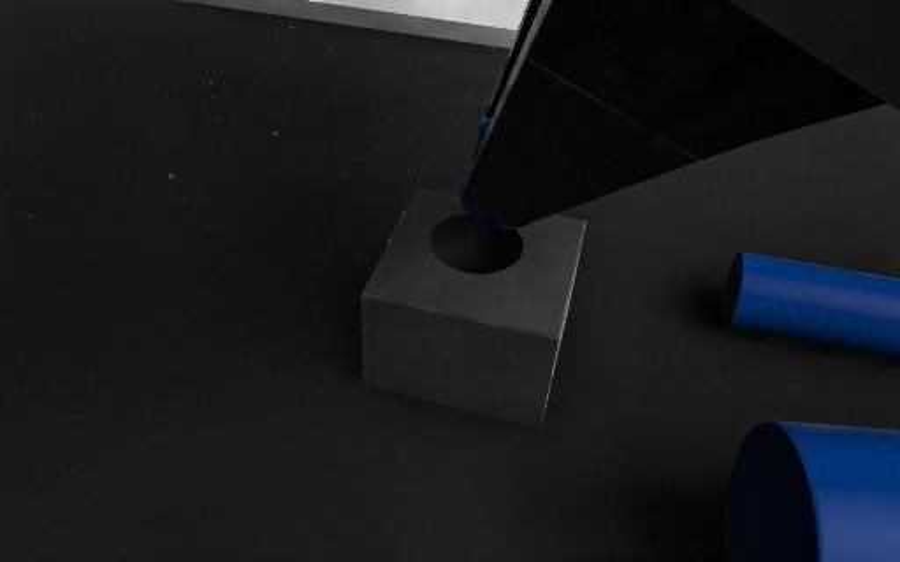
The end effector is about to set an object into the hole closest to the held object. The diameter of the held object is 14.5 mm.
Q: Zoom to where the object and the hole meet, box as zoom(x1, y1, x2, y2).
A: zoom(400, 90, 660, 350)
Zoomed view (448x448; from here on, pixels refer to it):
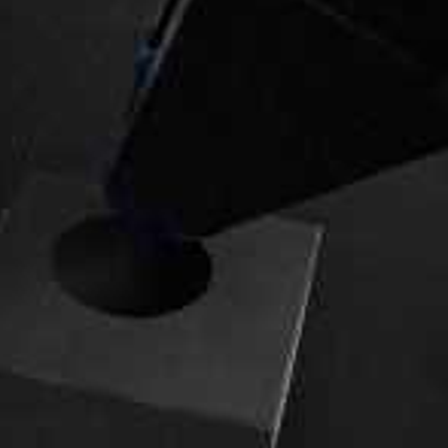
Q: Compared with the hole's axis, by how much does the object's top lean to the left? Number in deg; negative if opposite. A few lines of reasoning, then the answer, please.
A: Lower end at (170,197)
10 mm back along its center line: (192,120)
If it were straight, that would be at (179,116)
The difference has a component of 13.4 px to the right
At about 10.15 px/mm, that's 13.4 / 10.15 = 1.3 mm
Its top leans asin(1.3 / 10) = 7° that way, so its lower end points to the left
So: -7
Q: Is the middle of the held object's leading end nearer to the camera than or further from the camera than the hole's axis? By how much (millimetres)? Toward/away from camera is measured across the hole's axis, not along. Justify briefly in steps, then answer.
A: Lower end at (170,197), hole at (131,263)
Gap along the axis ≈ 3.6 mm
Pushed straight in, it lands at (166,225)
Its miss has a component of 41.8 px further from the camera
Scale that way ≈ 5.95 px/mm
Offset = 41.8 / 5.95 = 7.0 mm
So: 7.0 mm further
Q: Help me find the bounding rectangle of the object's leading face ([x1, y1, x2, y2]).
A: [101, 154, 237, 243]
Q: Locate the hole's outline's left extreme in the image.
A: (49,255)
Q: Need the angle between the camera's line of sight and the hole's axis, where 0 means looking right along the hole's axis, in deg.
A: 51
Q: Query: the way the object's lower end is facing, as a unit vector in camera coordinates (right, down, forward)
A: [-0.18, 0.71, 0.68]
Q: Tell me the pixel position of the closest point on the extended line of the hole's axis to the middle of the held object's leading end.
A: (134,235)
